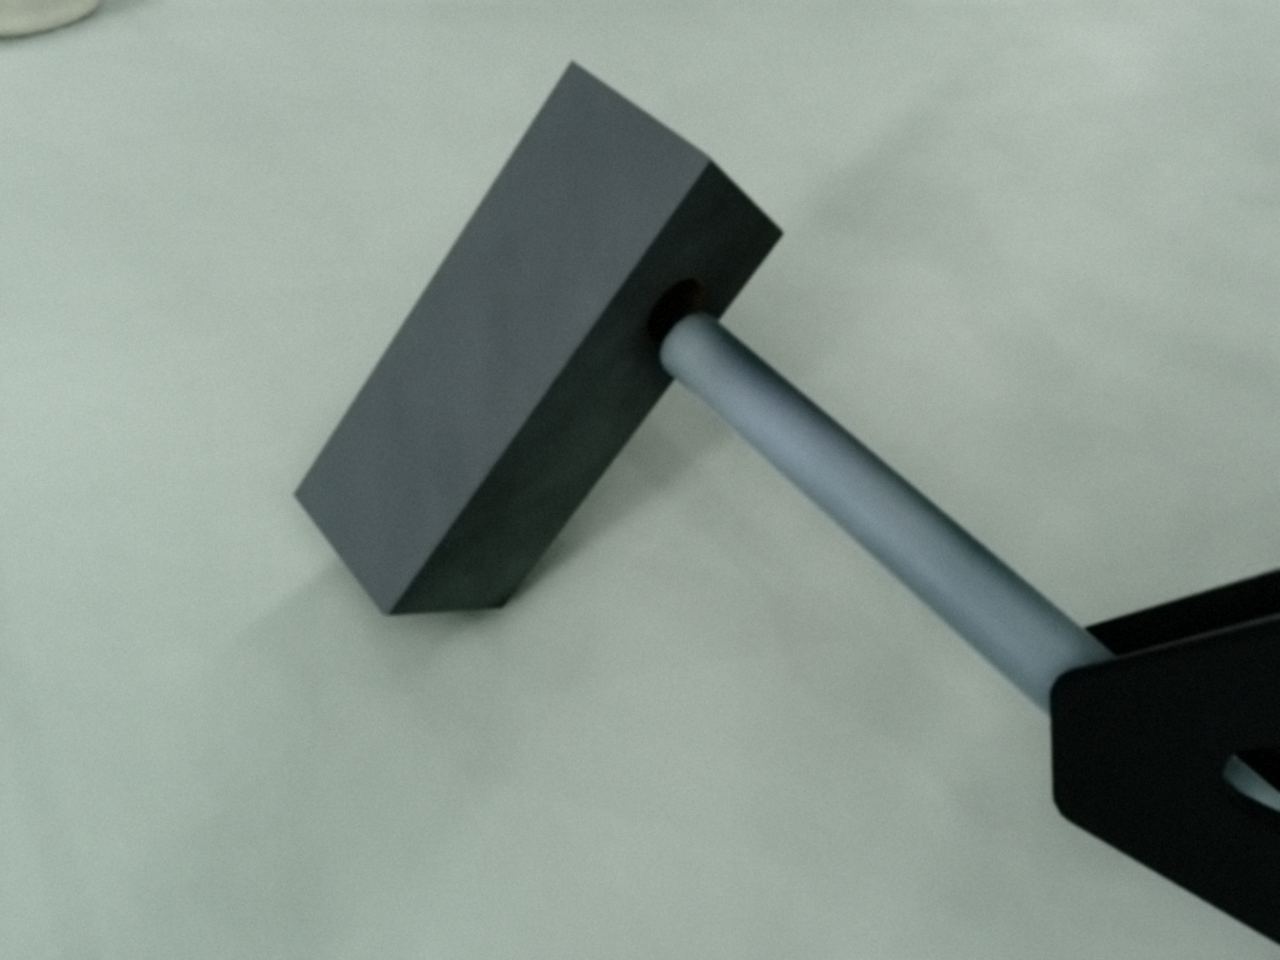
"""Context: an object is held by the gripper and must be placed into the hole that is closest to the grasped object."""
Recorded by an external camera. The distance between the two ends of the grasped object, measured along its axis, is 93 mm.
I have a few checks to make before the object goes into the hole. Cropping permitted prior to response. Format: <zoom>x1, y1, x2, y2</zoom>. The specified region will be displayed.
<zoom>630, 210, 920, 500</zoom>
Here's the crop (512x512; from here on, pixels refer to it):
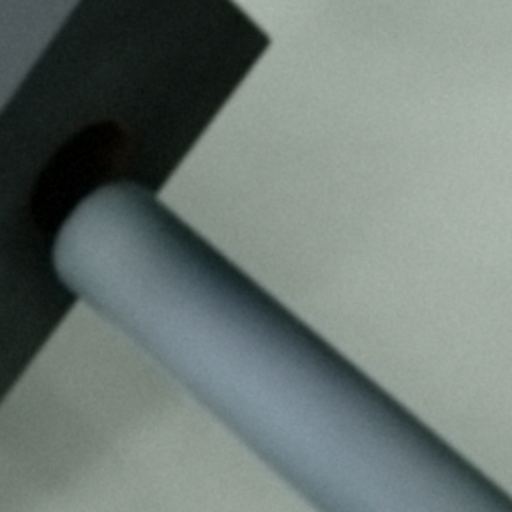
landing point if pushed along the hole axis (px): (68, 204)
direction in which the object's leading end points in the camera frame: [-0.63, -0.64, 0.43]
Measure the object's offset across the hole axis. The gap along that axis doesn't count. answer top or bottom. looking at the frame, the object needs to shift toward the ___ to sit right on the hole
top
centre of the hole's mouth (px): (79, 179)
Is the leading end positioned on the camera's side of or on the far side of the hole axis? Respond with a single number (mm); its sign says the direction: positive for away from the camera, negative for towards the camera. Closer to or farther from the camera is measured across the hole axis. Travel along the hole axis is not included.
1.2
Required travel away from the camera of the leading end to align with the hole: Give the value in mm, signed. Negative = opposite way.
-1.2
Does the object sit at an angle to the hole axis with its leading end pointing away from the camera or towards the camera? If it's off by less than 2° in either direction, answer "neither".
neither
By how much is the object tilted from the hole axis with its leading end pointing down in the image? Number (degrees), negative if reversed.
-0.9
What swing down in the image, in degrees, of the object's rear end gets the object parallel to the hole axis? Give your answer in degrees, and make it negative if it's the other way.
-0.9
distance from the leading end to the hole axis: 2.4 mm
